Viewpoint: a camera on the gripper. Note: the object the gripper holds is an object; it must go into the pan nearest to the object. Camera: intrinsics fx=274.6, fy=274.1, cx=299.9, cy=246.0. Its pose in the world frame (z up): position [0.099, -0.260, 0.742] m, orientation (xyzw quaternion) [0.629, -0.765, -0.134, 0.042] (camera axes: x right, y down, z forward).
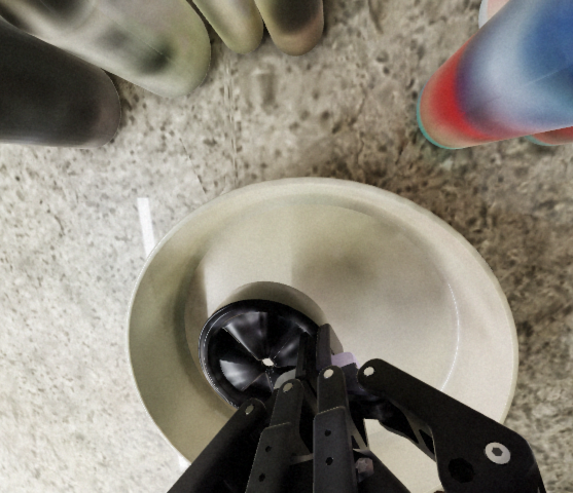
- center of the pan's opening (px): [307, 376]
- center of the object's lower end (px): [273, 336]
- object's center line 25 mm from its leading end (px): [264, 359]
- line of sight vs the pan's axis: 41°
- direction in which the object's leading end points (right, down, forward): [0.12, -0.28, 0.95]
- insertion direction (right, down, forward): [0.10, -0.26, 0.96]
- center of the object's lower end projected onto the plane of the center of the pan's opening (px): [273, 336]
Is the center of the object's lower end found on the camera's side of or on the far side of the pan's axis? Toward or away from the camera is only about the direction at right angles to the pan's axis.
camera's side
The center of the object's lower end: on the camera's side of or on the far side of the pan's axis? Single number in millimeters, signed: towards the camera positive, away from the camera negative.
27.2
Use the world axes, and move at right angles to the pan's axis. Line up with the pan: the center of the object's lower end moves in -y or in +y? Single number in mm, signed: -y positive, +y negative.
17.4
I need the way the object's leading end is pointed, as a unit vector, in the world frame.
[0.02, -0.02, -1.00]
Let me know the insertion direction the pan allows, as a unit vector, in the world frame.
[0.00, 0.00, -1.00]
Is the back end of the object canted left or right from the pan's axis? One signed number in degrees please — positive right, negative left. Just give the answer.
-1
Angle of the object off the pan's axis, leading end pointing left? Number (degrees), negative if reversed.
-1
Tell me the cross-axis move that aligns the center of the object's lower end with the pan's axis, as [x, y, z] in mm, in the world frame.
[-36.9, -17.4, 0.0]
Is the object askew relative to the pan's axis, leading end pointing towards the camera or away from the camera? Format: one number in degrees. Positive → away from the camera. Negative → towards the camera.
-1
